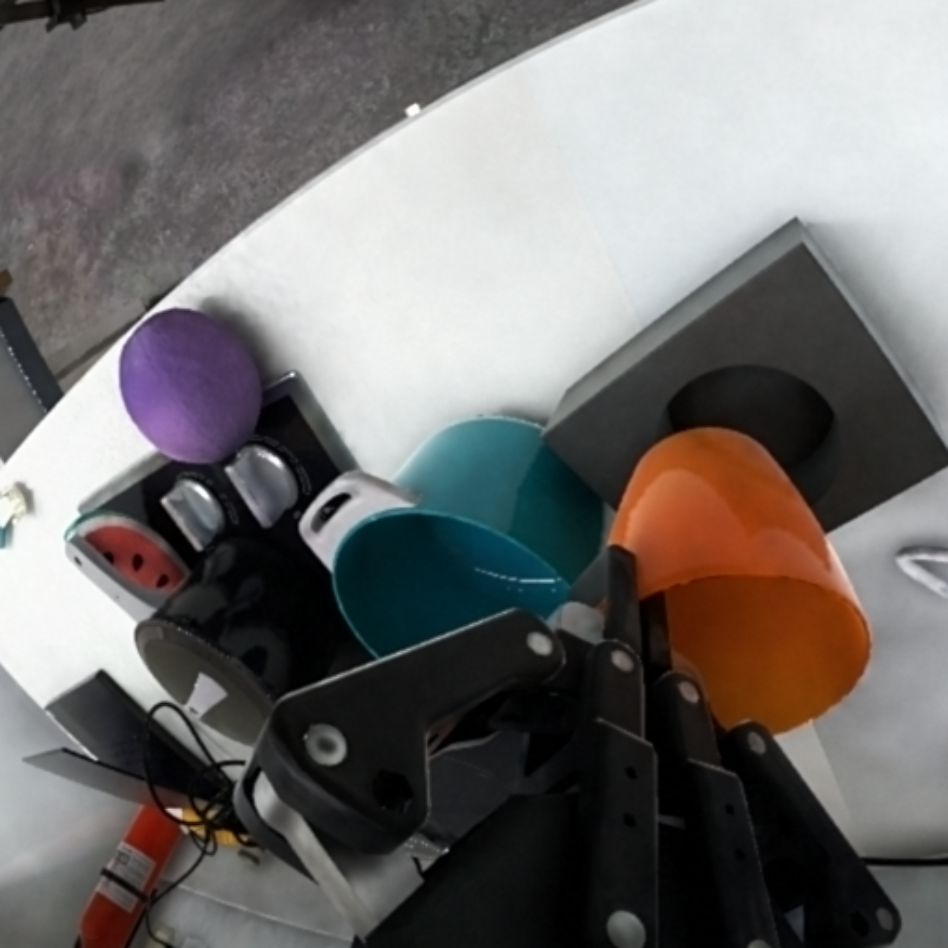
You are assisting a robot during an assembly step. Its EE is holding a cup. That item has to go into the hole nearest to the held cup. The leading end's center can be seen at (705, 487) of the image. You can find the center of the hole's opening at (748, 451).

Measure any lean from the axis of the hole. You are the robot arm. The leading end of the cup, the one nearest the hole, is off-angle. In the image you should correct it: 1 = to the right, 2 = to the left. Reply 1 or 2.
1
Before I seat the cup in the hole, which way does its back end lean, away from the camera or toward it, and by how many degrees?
Away from the camera, by 3 degrees.
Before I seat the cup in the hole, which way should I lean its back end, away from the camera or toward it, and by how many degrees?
Toward the camera, by 3 degrees.
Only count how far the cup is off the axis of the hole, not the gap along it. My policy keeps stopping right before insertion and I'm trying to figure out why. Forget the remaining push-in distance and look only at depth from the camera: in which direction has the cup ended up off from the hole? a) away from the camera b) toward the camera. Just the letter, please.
a
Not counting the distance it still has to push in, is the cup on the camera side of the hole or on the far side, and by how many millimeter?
On the far side, 9.3 mm.
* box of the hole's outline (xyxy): [655, 364, 843, 526]
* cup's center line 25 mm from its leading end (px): (711, 536)
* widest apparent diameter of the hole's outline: 188 px
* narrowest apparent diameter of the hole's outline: 160 px
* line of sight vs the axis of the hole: 32°
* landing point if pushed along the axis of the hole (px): (707, 469)
